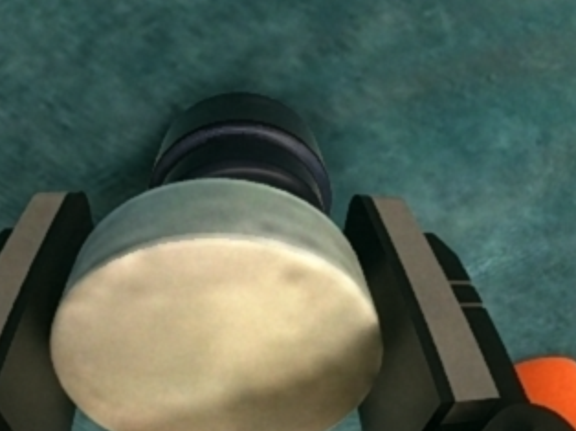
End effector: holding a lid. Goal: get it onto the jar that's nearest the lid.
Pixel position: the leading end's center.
[217, 308]
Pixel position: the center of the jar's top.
[239, 243]
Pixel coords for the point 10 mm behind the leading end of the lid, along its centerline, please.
[216, 364]
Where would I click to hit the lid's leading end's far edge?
[217, 395]
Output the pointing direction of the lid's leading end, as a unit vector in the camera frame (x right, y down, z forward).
[-0.02, -0.67, 0.74]
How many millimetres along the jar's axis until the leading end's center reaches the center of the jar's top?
26.4 mm
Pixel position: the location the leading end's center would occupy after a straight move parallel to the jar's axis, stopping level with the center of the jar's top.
[222, 203]
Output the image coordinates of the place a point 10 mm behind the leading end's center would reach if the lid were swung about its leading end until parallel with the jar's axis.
[214, 366]
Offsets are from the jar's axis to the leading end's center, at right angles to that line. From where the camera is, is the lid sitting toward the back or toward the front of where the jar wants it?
front
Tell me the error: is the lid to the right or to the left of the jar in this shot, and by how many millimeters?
To the left, 3.3 millimeters
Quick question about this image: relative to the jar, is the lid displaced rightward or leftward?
It's displaced leftward.
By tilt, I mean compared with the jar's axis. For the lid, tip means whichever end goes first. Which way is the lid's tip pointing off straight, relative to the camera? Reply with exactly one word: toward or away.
away
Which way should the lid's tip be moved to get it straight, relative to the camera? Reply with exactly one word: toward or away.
toward
